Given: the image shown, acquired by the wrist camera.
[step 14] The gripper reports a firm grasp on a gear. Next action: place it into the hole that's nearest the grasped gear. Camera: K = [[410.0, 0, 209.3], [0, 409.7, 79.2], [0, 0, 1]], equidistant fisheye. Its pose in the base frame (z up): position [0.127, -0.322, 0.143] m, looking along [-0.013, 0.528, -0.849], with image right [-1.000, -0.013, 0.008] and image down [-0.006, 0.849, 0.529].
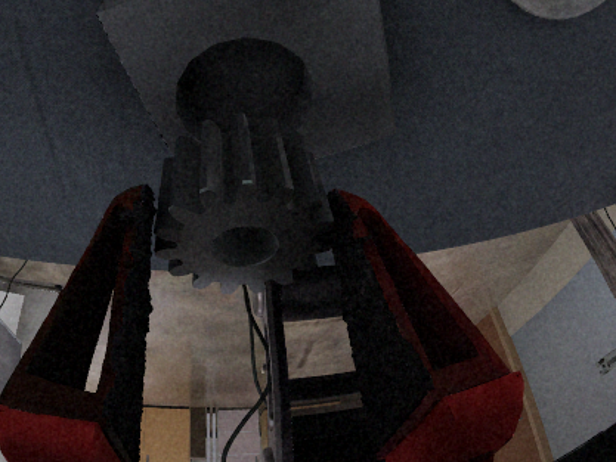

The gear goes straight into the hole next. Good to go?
No. Tilt the gear's tail end 4° to the far side, pivoting on its leading end. Shift the gear 0.0044 m right and 0.0038 m to the near side. Then push it straight in.

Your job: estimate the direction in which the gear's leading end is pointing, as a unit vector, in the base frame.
[-0.01, 0.06, -1.00]

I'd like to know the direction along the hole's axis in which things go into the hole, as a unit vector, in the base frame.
[0.00, 0.00, -1.00]

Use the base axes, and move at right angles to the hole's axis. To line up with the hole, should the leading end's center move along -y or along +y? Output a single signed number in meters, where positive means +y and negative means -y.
-0.0044

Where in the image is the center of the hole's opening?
(245, 100)

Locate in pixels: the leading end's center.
(239, 176)

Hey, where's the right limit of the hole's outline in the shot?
(314, 92)

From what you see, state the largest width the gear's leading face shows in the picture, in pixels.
152

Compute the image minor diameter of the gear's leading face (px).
113

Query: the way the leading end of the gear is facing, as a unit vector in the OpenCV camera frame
[0.00, -0.47, 0.88]

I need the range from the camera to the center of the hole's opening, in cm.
13.5 cm

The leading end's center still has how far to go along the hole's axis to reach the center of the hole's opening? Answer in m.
0.0305 m

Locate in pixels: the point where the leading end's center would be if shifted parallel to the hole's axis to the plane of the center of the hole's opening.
(233, 111)

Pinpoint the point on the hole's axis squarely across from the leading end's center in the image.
(253, 165)

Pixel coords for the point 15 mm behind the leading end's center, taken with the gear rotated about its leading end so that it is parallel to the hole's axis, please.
(242, 218)
